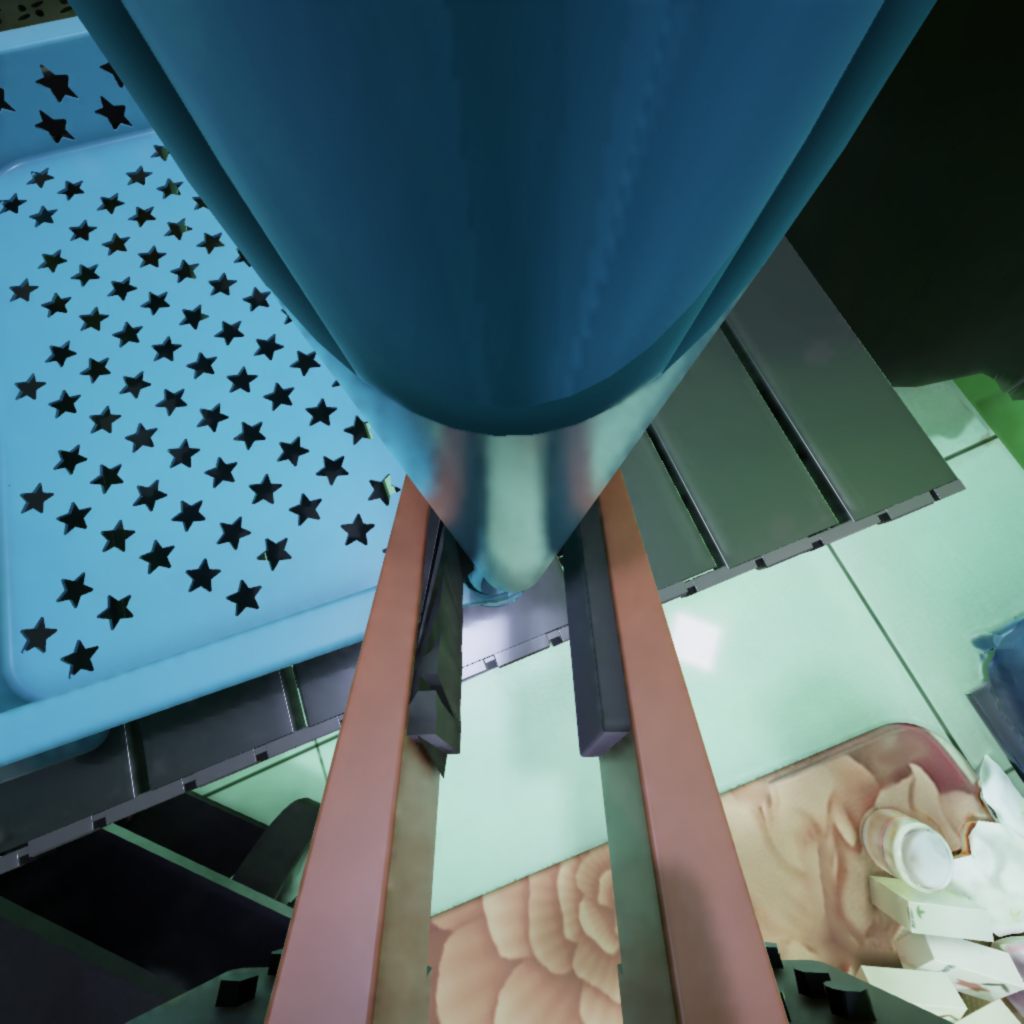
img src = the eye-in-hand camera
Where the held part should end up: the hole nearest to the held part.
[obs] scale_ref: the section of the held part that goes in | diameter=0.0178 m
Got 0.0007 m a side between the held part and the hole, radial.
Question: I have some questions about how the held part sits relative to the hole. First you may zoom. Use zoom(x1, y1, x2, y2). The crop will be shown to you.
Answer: zoom(410, 470, 610, 670)
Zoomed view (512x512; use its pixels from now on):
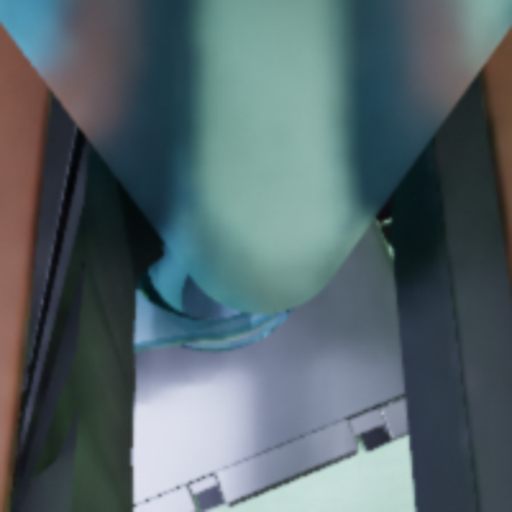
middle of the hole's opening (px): (207, 226)
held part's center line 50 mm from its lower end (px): (260, 108)
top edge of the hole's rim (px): (208, 136)
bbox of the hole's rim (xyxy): [115, 137, 298, 319]
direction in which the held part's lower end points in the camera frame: [0.00, 0.25, 0.97]

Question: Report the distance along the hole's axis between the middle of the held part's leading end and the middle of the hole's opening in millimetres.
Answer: Can't tell exactly from nearly end-on: about 0 to 7 mm. A side view would help.
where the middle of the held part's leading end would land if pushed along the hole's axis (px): (261, 232)

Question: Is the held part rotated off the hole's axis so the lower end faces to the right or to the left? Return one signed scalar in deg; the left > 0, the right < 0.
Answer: 0

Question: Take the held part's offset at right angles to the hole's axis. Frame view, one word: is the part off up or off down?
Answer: down

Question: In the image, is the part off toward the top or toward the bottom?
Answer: Bottom

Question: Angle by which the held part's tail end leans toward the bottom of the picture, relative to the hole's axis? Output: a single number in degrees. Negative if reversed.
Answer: 1

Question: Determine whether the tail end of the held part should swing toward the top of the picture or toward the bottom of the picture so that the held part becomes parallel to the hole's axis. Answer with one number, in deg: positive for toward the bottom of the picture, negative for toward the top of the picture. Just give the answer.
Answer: -1
